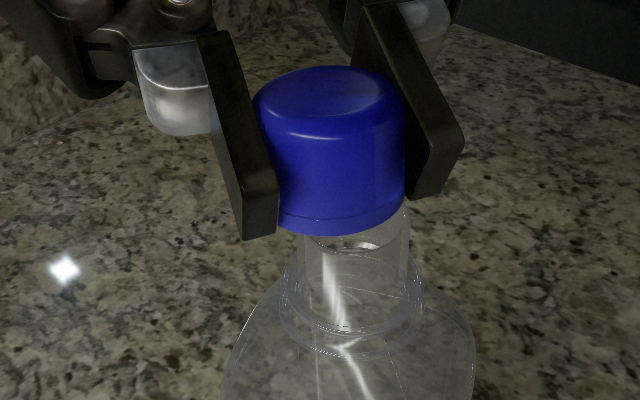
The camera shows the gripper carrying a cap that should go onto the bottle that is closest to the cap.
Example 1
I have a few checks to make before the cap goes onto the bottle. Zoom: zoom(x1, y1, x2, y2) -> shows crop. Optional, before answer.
zoom(210, 30, 530, 350)
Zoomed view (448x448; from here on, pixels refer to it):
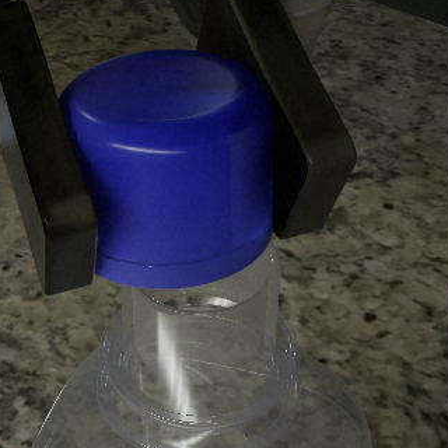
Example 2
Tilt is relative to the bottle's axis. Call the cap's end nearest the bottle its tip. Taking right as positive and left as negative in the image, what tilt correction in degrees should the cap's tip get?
-2°
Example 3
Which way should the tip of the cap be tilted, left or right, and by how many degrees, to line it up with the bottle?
Left, 2 degrees
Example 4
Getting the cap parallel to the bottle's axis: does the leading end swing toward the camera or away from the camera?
Away
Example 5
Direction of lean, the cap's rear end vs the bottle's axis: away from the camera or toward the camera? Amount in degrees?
Away, 5 deg
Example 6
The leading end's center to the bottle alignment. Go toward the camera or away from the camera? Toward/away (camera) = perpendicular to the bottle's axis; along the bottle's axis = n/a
Away
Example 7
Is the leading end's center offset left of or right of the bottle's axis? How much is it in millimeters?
Left, 4.6 mm
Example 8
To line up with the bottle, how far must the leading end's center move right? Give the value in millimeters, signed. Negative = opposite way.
4.6
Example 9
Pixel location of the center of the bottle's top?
(200, 263)
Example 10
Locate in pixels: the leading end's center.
(169, 228)
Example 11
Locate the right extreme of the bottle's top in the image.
(281, 263)
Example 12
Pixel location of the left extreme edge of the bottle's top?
(118, 263)
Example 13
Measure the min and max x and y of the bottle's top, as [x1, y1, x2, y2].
[120, 214, 279, 318]
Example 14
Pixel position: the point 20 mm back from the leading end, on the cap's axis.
(163, 108)
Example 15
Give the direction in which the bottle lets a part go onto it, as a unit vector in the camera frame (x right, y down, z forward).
[0.02, 0.78, 0.63]
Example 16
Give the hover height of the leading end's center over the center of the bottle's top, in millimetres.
8.1 mm
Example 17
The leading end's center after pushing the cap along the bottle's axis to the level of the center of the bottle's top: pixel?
(170, 269)
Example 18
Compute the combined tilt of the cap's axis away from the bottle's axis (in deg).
5 deg
